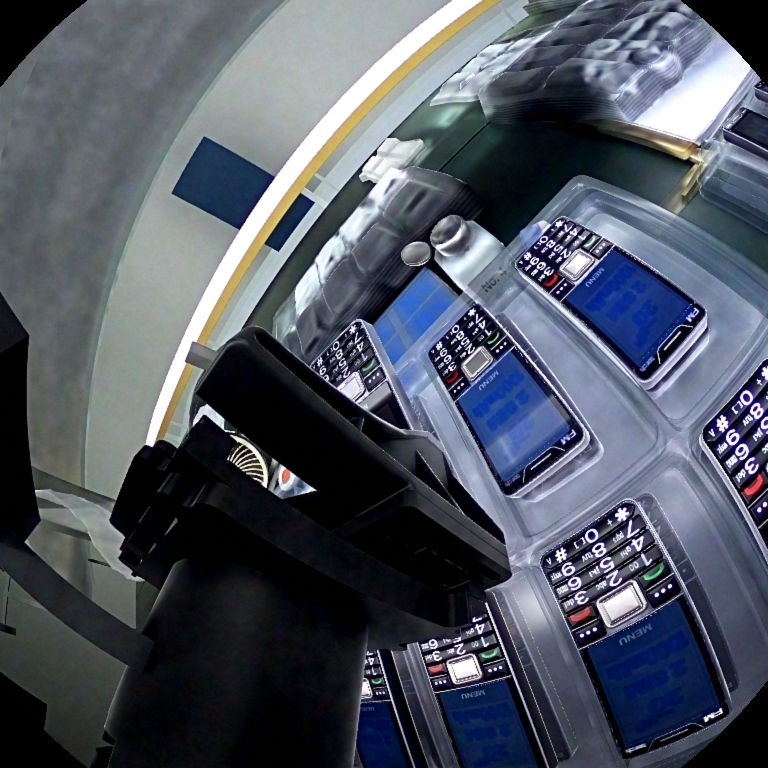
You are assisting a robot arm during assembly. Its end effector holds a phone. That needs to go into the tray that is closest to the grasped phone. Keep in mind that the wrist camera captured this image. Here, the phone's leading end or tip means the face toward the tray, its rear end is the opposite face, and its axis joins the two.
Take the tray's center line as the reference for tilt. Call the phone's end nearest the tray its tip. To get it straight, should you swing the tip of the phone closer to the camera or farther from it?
closer
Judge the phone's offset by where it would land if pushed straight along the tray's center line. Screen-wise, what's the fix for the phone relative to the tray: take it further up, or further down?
Take it further down on the screen.
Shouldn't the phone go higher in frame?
No
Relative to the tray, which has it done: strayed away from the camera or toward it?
away
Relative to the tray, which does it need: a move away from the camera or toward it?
toward
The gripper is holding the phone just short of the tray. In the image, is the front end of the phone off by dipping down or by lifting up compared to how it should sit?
up
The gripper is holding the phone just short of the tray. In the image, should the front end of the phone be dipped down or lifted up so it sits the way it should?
down
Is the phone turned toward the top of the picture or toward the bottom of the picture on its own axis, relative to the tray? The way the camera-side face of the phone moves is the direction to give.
down
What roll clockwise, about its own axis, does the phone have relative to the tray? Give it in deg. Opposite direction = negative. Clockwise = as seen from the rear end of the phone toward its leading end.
4
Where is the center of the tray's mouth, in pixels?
(409, 473)
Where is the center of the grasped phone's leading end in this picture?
(377, 423)
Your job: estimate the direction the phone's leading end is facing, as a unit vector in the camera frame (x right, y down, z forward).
[0.62, 0.24, 0.75]
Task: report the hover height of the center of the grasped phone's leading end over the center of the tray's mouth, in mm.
31.3 mm
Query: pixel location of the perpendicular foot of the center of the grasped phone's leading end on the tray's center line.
(371, 463)
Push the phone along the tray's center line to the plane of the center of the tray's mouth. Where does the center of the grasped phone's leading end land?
(414, 436)
